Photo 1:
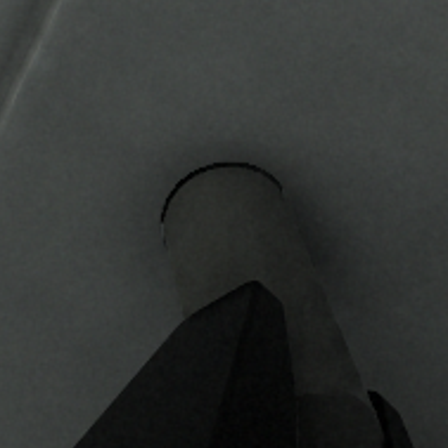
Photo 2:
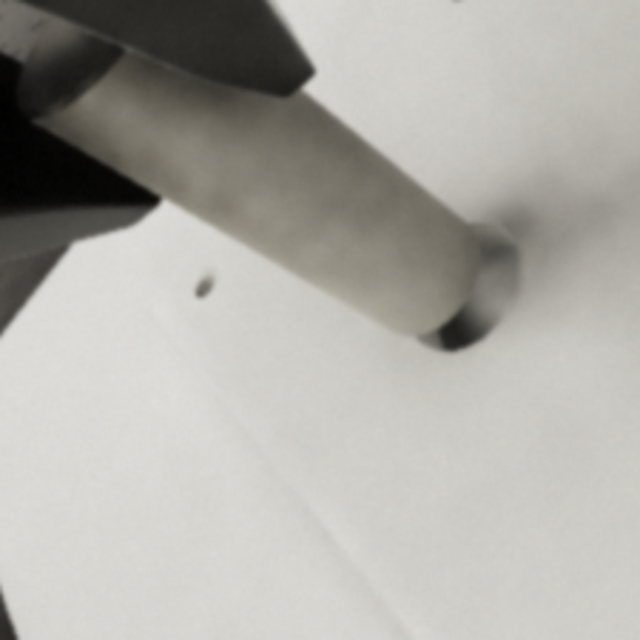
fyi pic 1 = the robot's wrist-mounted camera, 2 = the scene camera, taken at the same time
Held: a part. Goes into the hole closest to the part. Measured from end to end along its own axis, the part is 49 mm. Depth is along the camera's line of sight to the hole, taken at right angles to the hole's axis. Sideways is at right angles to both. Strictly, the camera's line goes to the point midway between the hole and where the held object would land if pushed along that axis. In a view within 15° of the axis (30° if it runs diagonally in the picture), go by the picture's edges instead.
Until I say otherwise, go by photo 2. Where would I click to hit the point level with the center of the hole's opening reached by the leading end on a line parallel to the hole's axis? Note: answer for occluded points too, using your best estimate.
(447, 288)

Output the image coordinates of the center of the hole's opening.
(461, 283)

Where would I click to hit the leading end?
(428, 276)

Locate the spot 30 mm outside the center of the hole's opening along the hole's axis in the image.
(292, 169)

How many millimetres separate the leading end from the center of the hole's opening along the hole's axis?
3.9 mm

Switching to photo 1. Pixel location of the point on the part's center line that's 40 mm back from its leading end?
(285, 403)

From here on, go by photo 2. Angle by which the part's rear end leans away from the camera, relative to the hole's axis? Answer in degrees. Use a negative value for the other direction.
1

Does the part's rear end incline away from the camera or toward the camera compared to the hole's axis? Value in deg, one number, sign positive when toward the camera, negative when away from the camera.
-1

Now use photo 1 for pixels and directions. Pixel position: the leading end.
(226, 221)

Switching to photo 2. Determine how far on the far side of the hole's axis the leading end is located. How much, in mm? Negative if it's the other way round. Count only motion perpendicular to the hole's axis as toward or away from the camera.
1.7

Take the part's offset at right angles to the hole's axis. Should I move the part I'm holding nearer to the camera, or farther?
I should move it nearer.

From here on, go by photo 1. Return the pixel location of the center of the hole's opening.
(226, 221)

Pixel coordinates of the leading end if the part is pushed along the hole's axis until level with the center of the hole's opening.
(222, 207)

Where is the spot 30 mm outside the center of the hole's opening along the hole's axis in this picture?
(262, 346)

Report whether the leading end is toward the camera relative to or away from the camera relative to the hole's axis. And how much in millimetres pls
Toward, 2.2 mm

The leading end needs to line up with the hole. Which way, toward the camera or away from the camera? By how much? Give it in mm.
Away, 2.2 mm
